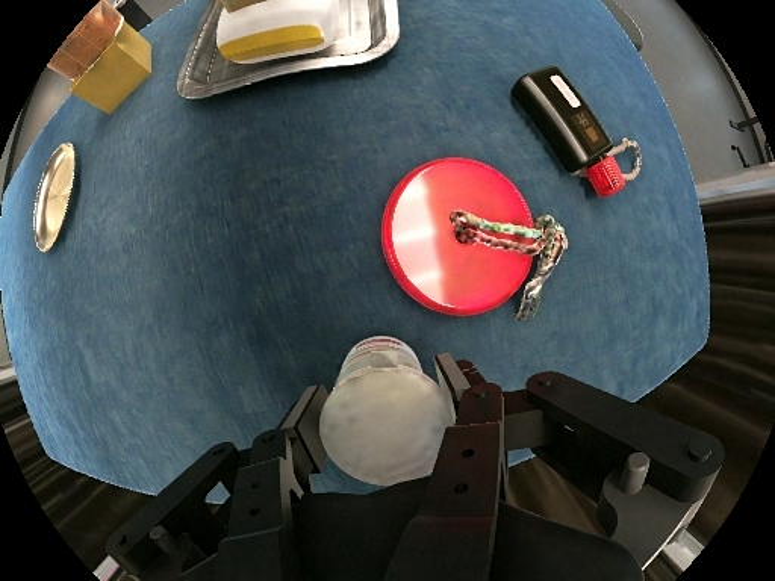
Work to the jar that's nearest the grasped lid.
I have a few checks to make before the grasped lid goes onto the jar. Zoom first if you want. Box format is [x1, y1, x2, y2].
[300, 300, 510, 510]
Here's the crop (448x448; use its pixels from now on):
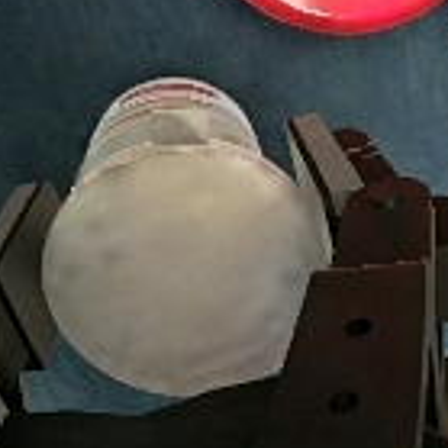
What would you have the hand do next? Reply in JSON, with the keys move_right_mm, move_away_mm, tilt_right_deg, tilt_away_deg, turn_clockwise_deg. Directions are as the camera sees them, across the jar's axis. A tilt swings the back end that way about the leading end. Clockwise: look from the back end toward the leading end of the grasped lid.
{"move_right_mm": -2.8, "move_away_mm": 1.7, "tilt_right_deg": 3, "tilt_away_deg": 4, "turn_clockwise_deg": 0}
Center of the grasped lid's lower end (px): [187, 263]
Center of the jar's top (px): [173, 218]
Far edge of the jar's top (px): [174, 303]
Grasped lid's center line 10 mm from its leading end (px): [185, 288]
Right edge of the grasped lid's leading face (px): [322, 260]
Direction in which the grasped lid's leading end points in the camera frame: [0.04, 0.00, 1.00]
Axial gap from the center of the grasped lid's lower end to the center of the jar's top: 24 mm
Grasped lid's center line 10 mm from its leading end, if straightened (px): [188, 291]
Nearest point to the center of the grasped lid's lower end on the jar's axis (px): [172, 270]
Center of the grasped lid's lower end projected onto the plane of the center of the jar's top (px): [185, 211]
